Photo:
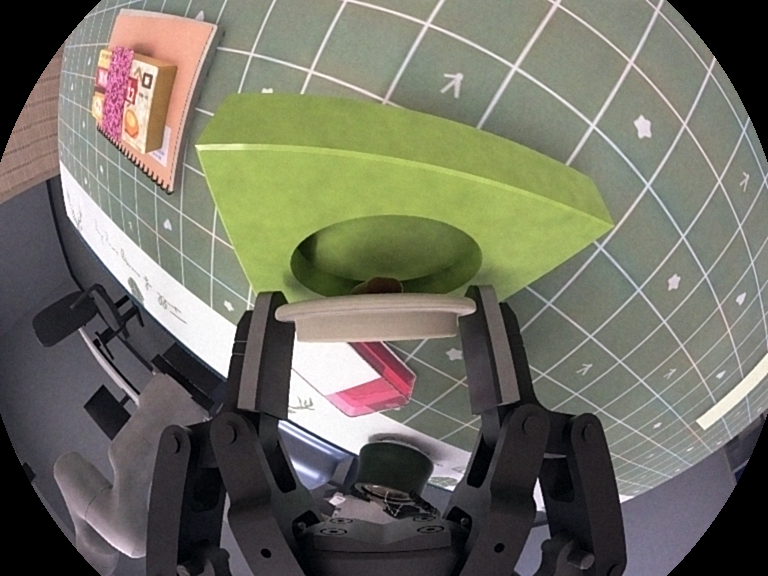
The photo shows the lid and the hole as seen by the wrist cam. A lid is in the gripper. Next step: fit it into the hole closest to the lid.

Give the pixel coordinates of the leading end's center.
(374, 282)
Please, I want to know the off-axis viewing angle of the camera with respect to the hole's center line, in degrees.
64 deg
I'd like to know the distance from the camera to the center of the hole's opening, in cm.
9.2 cm
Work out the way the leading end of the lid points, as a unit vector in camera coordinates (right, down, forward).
[-0.04, -0.98, 0.18]
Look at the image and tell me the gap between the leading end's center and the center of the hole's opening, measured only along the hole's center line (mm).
4.3 mm
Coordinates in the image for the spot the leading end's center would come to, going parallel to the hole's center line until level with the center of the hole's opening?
(374, 269)
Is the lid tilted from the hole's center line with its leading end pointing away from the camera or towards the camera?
Towards
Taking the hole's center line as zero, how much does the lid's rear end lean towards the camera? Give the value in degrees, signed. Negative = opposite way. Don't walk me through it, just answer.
-12
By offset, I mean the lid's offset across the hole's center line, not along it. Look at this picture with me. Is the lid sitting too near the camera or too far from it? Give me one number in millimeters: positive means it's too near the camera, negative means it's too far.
+3.0 mm
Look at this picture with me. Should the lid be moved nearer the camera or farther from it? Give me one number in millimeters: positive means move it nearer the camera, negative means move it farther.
-3.0 mm
